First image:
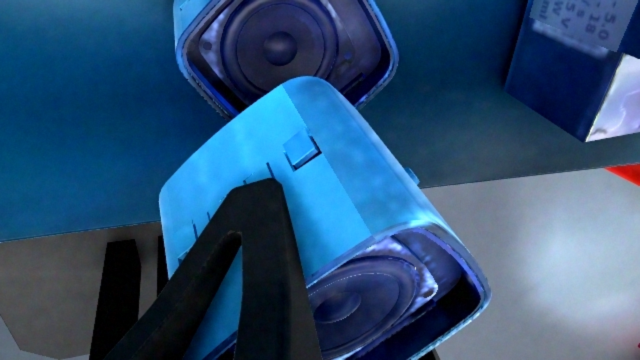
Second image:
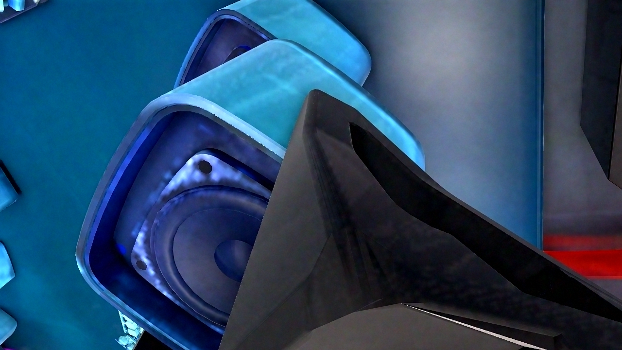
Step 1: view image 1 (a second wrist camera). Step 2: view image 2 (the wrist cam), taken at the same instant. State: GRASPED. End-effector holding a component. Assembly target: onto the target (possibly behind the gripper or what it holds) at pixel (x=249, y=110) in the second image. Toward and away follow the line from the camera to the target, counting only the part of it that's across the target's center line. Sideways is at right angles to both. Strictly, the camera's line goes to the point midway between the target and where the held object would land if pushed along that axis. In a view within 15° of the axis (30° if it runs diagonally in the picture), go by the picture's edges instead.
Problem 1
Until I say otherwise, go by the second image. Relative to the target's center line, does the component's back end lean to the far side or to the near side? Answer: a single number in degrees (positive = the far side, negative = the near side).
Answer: -7
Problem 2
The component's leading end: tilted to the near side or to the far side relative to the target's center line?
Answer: Far side
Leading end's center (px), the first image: (287, 185)
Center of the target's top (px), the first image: (297, 61)
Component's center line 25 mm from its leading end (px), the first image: (309, 234)
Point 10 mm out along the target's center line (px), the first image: (303, 70)
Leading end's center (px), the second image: (300, 162)
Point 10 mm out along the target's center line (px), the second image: (239, 120)
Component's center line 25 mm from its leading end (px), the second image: (280, 195)
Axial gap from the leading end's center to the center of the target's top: 33.6 mm
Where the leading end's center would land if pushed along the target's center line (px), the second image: (325, 123)
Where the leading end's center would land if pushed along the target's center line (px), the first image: (269, 140)
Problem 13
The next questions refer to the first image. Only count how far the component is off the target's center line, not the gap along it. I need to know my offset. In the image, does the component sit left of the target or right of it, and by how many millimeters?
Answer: Left of it, 24.7 mm
